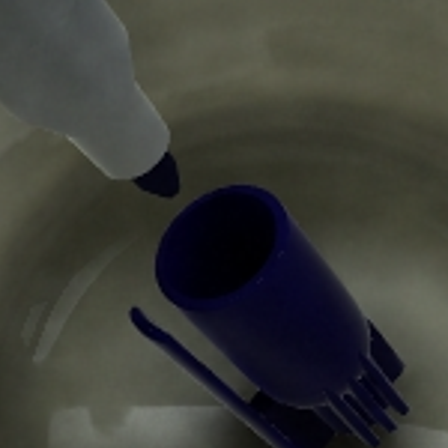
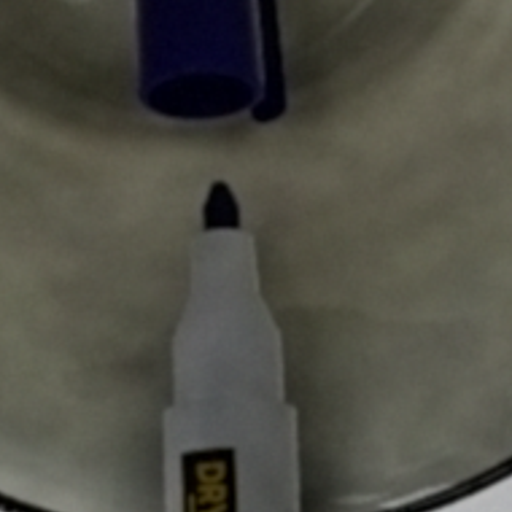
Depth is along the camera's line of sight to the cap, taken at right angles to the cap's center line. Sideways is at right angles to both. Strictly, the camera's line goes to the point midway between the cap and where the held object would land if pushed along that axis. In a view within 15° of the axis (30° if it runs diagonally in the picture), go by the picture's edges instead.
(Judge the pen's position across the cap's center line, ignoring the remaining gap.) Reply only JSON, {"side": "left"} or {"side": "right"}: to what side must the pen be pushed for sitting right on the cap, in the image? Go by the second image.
{"side": "left"}
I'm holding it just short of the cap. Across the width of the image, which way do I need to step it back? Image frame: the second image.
To the left.
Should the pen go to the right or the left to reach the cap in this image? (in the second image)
The left
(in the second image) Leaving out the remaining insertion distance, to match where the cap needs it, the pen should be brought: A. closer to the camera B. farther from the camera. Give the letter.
B
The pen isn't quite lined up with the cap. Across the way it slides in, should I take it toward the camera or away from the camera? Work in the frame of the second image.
away
